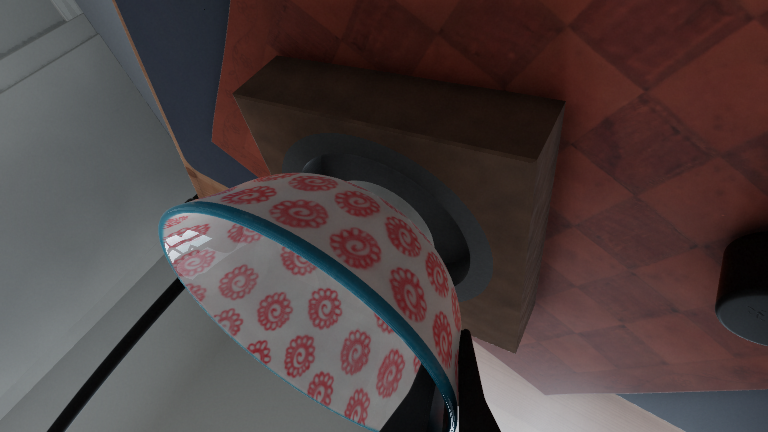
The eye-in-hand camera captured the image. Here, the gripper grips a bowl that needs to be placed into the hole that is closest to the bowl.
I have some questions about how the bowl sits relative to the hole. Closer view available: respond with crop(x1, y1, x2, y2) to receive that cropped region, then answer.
crop(180, 22, 590, 432)
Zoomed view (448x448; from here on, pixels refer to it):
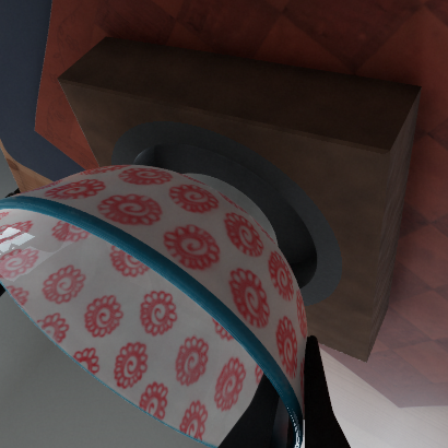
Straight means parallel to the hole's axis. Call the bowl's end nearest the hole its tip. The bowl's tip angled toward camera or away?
away
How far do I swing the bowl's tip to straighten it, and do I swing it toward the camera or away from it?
3°, toward the camera
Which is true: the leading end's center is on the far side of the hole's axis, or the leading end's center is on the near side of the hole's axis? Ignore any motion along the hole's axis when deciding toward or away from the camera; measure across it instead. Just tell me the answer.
near side
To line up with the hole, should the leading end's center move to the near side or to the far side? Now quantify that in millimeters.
9.1 mm to the far side
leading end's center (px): [219, 224]
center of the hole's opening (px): [218, 226]
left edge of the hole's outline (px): [131, 166]
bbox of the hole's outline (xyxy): [131, 143, 317, 293]
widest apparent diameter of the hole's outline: 213 px
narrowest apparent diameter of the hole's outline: 108 px
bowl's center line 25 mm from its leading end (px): [183, 271]
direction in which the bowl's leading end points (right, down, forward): [0.50, -0.65, 0.57]
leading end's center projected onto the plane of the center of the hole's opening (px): [224, 216]
